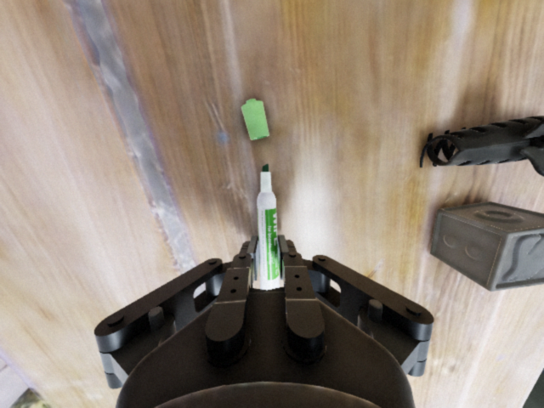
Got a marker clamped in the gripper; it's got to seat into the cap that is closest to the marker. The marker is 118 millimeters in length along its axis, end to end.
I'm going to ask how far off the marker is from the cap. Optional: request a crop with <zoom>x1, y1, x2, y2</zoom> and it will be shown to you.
<zoom>210, 90, 320, 200</zoom>
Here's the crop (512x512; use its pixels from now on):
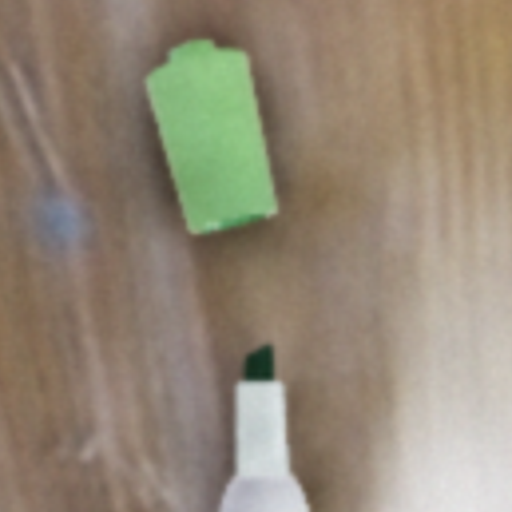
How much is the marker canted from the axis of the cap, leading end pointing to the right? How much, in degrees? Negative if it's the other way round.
12
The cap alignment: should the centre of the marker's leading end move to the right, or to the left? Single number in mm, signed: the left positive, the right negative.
-0.1
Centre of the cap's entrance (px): (233, 222)
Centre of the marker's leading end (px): (263, 343)
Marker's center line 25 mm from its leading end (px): (268, 485)
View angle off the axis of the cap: 85 deg
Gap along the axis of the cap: 20.6 mm
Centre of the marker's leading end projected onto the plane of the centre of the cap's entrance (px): (232, 219)
